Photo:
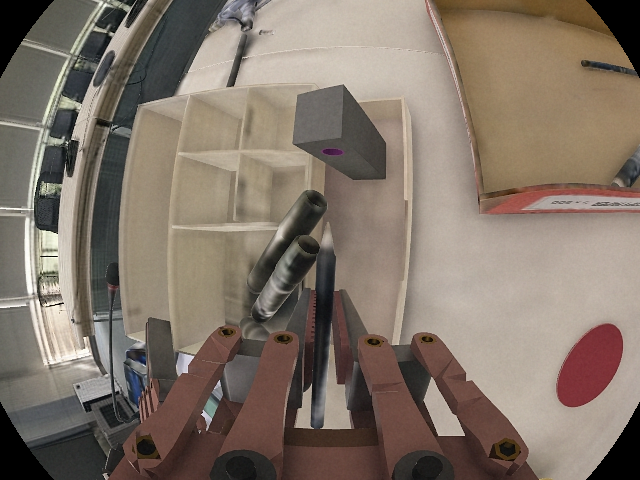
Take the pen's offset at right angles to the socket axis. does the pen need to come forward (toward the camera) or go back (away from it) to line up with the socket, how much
back, 3 mm
